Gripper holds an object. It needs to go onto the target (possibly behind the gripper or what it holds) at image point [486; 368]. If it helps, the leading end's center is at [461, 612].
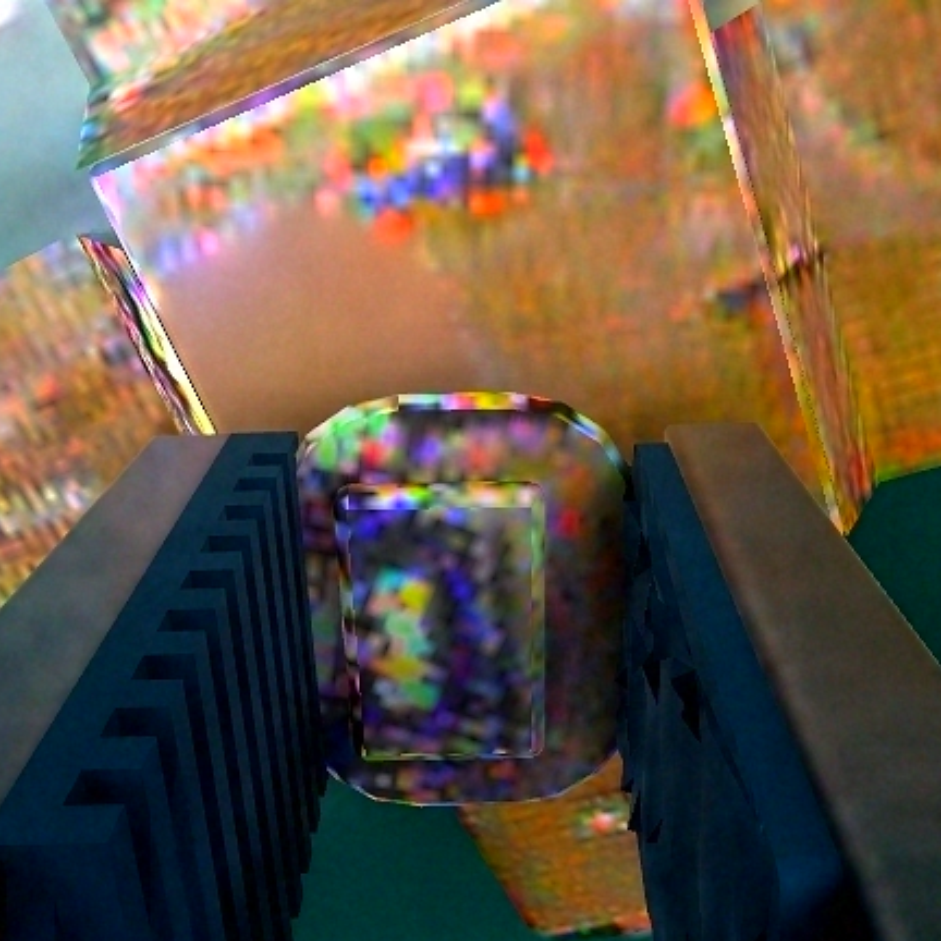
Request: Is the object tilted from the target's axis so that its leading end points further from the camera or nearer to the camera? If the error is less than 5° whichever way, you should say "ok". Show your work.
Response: Leading end at [461, 612]
10 mm back along its center line: [458, 686]
If it were straight, that would be at [448, 691]
The difference has a component of 5.7 px nearer to the camera
At about 14.99 px/mm, that's 5.7 / 14.99 = 0.4 mm
Its tail end leans asin(0.4 / 10) = 2° that way, so its leading end points further from the camera
So: ok
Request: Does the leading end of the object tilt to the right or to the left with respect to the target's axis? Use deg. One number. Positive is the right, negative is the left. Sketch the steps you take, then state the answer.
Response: Leading end at [461, 612]
10 mm back along its center line: [458, 686]
If it were straight, that would be at [448, 691]
The difference has a component of 8.2 px to the right
At about 17.48 px/mm, that's 8.2 / 17.48 = 0.5 mm
Its tail end leans asin(0.5 / 10) = 3° that way, so its leading end points to the left
So: -3
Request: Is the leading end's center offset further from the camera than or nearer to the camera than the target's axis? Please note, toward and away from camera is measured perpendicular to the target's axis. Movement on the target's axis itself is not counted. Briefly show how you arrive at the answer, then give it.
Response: Leading end at [461, 612], target at [486, 368]
Gap along the axis ≈ 21.9 mm
Pushed straight on, it lands at [481, 489]
Its miss has a component of 119.9 px further from the camera
Scale that way ≈ 12.13 px/mm
Offset = 119.9 / 12.13 = 9.9 mm
So: Further
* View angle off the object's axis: 25°
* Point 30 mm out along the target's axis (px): [456, 517]
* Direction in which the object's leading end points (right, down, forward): [-0.01, -0.44, 0.90]
